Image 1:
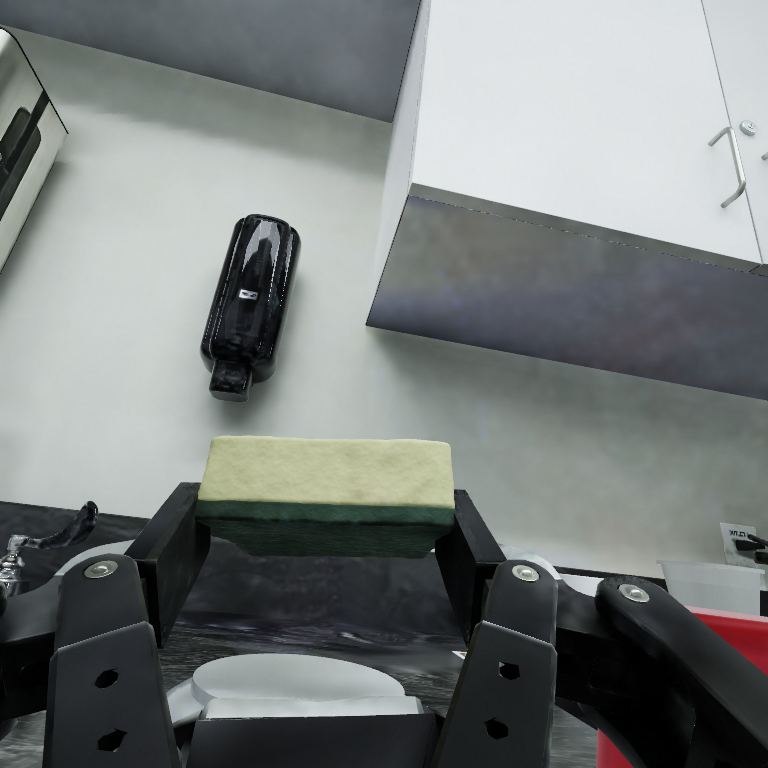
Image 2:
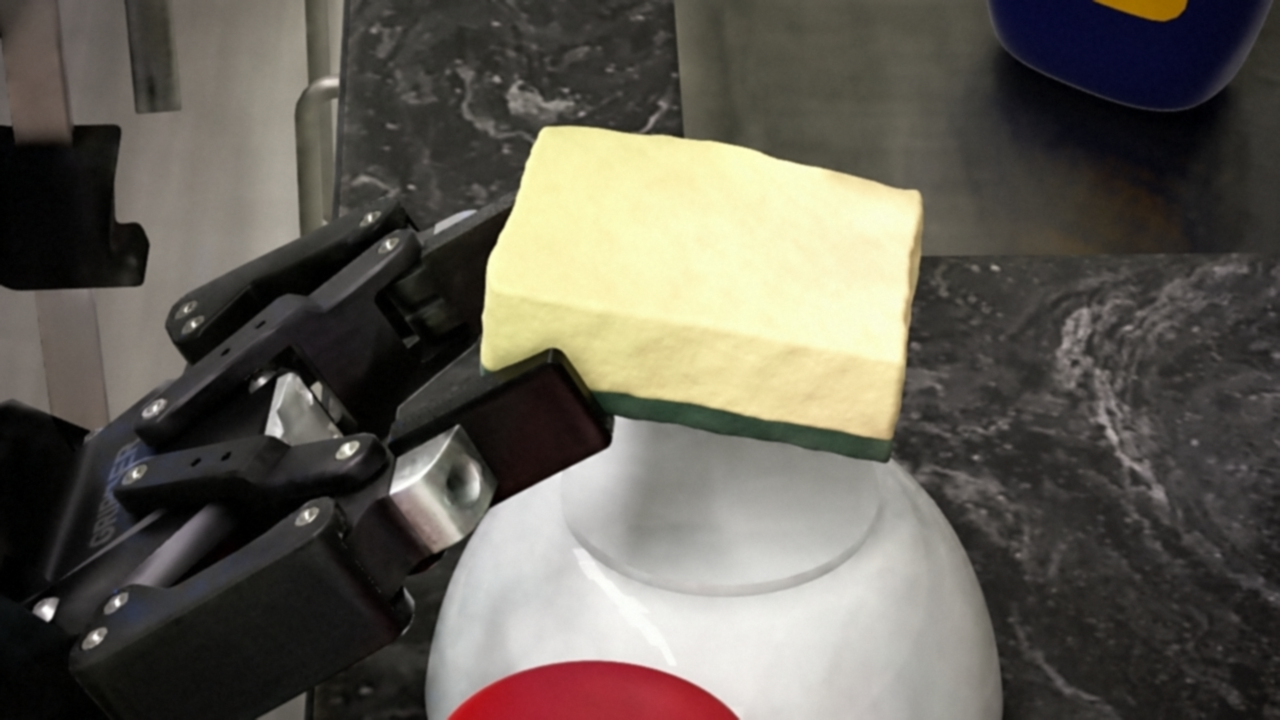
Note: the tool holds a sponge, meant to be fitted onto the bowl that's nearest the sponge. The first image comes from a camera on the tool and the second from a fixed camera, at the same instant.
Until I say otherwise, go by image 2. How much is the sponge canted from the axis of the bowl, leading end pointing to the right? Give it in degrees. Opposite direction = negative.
-7

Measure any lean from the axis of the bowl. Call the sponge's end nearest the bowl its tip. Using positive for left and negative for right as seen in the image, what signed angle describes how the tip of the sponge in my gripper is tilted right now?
7°

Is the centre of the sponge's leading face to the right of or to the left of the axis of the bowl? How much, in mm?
4.4 mm left

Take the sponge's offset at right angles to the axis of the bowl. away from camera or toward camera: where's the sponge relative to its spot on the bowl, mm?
toward camera, 2.6 mm

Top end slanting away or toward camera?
away
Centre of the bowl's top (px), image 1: (302, 678)
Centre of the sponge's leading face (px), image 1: (329, 546)
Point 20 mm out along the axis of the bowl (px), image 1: (312, 605)
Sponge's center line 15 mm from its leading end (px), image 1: (332, 500)
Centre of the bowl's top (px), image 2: (719, 486)
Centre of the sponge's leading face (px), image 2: (701, 336)
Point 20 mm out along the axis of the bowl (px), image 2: (722, 405)
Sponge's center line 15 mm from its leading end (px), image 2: (711, 270)
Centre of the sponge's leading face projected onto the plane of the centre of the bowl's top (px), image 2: (697, 493)
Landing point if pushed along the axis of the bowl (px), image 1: (310, 683)

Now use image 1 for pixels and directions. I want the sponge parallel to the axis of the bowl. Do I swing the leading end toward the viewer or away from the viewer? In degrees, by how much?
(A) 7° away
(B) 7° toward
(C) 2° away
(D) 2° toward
A

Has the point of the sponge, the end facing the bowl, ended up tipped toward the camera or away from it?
Toward the camera
